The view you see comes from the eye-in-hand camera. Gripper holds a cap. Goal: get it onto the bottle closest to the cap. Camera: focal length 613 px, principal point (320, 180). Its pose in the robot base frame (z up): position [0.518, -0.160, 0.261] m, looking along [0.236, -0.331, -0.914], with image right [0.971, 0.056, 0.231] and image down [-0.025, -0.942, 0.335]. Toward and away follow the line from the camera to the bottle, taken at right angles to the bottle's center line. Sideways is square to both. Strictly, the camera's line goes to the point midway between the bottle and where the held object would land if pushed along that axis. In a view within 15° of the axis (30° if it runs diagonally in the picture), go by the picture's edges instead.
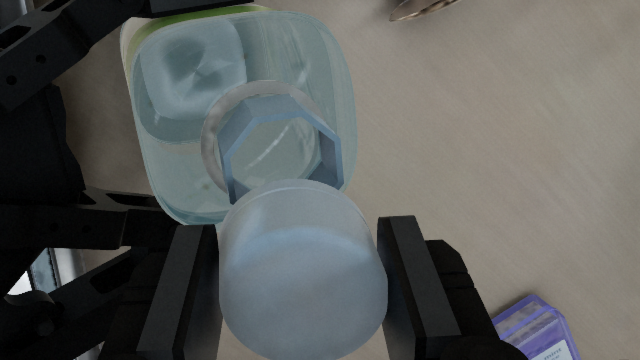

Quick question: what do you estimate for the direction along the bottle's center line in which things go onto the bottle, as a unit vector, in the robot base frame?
[0.00, 0.00, -1.00]
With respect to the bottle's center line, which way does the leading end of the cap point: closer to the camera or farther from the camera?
Closer
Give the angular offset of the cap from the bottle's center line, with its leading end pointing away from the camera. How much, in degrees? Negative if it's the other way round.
-2
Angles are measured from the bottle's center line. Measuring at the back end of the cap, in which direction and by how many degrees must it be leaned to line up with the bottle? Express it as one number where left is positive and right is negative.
-12°
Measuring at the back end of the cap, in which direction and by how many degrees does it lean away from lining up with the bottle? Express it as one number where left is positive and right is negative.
+12°
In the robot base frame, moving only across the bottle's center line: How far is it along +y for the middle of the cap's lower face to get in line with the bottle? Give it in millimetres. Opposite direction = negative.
13.6
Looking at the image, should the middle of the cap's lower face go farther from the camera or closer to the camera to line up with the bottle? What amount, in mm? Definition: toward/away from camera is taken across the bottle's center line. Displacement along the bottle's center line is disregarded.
Closer, 12.6 mm
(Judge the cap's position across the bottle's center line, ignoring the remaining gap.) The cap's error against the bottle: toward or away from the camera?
Away
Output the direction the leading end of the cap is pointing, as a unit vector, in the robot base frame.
[0.18, 0.12, -0.98]
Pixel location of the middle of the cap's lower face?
(295, 245)
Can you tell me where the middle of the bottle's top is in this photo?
(285, 171)
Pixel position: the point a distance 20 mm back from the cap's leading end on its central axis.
(296, 305)
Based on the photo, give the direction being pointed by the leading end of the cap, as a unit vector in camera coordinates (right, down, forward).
[-0.05, -0.45, 0.89]
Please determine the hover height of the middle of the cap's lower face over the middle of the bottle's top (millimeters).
8.9 mm
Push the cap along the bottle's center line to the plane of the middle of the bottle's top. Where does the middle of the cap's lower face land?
(287, 228)
